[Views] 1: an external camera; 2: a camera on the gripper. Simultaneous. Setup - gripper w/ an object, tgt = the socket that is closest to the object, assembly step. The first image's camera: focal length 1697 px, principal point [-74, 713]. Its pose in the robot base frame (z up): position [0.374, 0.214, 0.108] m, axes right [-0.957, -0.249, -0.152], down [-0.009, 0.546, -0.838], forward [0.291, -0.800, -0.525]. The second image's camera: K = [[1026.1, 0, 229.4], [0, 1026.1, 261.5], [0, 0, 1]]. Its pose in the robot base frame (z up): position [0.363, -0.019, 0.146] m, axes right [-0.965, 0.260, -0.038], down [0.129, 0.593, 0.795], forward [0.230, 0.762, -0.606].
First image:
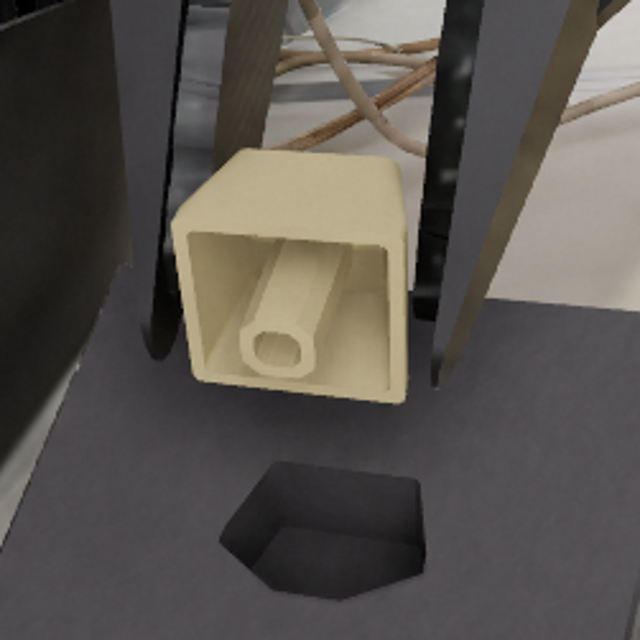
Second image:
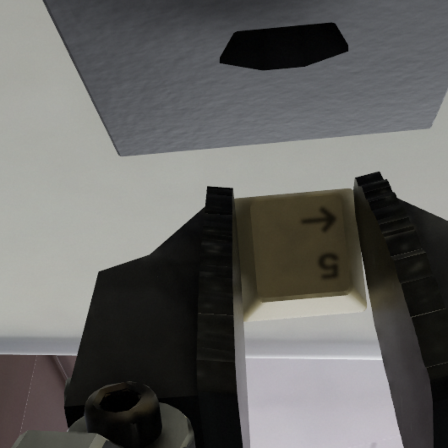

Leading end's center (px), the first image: [304, 370]
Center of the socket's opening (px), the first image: [326, 531]
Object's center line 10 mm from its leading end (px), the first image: [298, 275]
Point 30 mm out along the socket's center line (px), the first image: [306, 292]
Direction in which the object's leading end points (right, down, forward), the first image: [0.23, 0.56, 0.80]
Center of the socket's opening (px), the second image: [284, 48]
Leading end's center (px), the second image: [291, 189]
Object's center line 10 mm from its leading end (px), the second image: [298, 260]
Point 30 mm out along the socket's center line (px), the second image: [304, 258]
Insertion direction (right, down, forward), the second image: [-0.08, -0.97, 0.21]
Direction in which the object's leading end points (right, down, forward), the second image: [-0.08, -0.96, 0.27]
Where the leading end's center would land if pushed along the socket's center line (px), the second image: [278, 47]
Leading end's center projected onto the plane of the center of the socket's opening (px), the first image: [319, 524]
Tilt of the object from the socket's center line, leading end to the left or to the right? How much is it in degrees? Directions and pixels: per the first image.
1° left
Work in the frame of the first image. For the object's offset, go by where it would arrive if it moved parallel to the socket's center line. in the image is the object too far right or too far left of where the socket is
too far left
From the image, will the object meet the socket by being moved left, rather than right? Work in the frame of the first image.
No
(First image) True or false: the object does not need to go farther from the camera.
True
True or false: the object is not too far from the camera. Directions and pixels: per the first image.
False
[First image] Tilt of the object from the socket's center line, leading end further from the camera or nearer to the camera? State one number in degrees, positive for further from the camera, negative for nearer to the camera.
-3
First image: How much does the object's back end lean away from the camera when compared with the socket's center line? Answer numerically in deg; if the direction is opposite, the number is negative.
3
